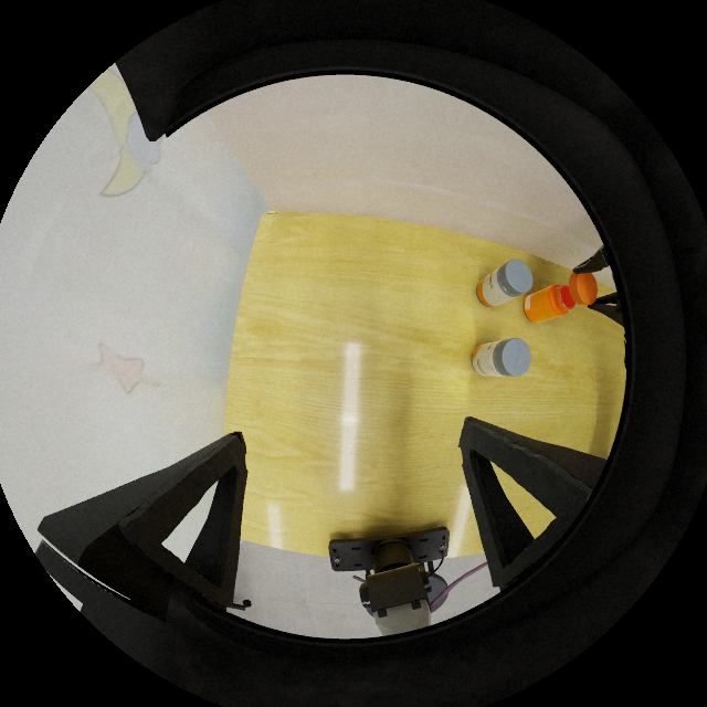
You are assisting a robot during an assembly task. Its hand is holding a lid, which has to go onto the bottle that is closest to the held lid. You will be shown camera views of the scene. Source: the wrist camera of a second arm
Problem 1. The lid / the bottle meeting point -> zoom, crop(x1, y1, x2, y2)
crop(500, 200, 620, 320)
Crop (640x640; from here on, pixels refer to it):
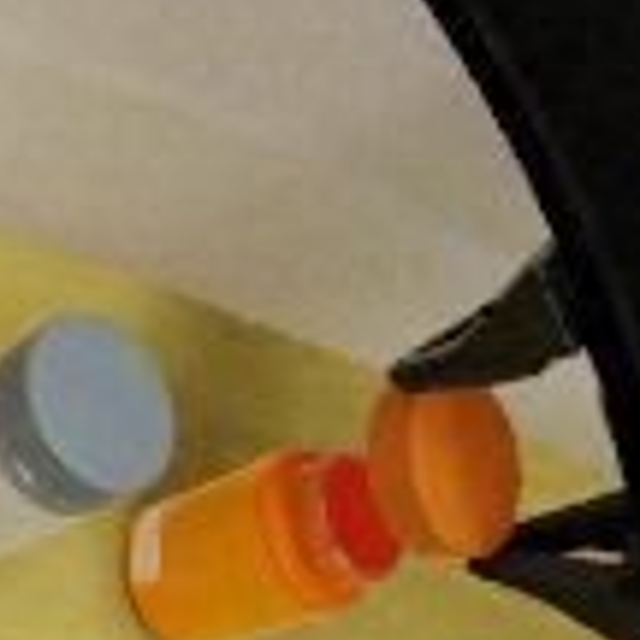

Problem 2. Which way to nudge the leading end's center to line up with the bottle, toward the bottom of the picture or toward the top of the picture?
Down

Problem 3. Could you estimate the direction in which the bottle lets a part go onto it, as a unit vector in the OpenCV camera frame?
[-0.01, 0.06, 1.00]

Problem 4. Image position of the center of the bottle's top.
(363, 514)

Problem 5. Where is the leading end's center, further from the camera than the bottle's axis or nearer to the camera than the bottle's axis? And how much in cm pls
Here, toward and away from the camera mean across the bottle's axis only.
Can't tell exactly from this view: somewhere between 1.20 cm nearer and 0.10 cm further. A closer look or another angle would help.

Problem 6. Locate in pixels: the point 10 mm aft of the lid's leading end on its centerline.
(448, 464)

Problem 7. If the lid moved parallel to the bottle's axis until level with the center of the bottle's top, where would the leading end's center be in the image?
(349, 495)

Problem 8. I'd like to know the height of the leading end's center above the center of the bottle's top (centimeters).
3.20

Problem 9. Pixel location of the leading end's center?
(424, 467)

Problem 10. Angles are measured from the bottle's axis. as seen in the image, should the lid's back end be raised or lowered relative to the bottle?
it should be raised.

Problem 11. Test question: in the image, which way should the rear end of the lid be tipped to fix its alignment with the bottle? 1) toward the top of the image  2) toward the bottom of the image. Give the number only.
1

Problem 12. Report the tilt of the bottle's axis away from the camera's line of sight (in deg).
50

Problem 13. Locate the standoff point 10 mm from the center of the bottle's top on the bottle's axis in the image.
(385, 506)

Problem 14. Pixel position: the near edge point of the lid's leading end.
(369, 485)

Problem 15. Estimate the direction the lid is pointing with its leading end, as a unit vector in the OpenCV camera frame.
[0.03, -0.13, 0.99]

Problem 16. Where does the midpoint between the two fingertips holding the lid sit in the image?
(438, 466)
